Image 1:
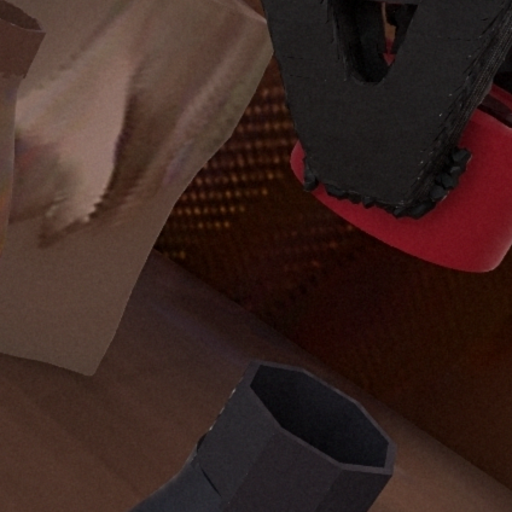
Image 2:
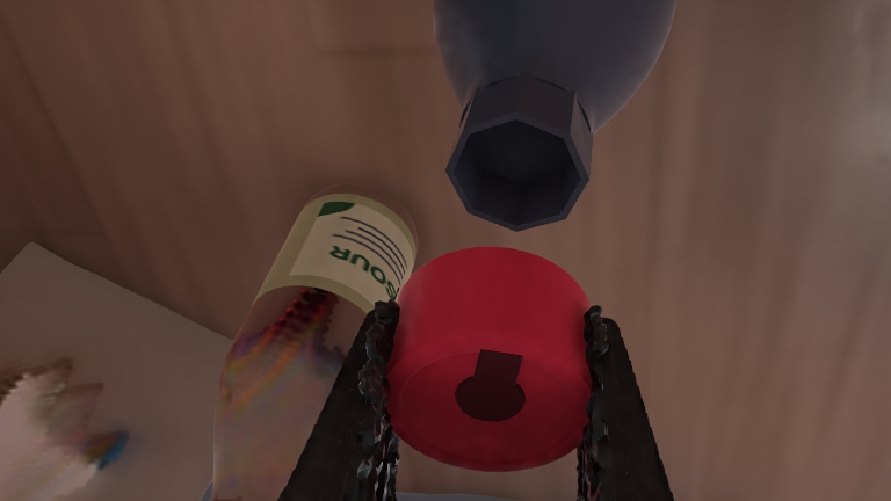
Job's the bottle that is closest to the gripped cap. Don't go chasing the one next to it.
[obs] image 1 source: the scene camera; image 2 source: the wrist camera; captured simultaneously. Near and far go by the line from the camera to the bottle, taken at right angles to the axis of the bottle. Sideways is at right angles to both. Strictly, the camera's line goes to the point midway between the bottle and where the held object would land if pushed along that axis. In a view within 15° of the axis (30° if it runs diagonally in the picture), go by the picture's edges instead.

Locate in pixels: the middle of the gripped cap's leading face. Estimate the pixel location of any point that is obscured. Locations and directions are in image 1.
[393, 208]
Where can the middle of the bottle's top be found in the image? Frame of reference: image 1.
[320, 414]
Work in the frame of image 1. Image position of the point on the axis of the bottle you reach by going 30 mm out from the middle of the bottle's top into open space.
[431, 242]
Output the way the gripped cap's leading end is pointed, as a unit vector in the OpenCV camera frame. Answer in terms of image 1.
[-0.39, 0.83, 0.41]
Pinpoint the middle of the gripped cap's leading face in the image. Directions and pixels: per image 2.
[493, 319]
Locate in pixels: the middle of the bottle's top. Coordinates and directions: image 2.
[516, 175]
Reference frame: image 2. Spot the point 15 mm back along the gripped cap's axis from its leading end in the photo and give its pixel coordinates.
[488, 391]
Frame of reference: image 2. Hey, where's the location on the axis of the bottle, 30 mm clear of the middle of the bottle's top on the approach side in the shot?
[494, 283]
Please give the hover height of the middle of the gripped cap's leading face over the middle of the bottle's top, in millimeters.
31 mm
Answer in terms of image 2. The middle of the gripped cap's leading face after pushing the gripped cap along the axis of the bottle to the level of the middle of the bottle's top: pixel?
[515, 206]
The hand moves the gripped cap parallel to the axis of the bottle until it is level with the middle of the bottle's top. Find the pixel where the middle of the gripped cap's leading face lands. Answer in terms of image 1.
[283, 383]
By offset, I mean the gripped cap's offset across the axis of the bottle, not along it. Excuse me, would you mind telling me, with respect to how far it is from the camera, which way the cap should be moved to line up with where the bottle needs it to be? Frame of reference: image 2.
Nearer the camera
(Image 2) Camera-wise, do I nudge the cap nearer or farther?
nearer
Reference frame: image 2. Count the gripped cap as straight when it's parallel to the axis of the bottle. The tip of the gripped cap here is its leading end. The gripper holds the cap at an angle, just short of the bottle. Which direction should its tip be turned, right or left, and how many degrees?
Right, 5 degrees
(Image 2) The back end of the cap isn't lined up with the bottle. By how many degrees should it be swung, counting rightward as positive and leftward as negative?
-5°
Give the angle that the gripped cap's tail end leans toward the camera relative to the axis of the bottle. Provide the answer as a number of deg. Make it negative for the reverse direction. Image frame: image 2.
0
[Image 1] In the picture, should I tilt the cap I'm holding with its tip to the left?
Yes
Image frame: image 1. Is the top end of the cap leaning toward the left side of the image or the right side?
Left side
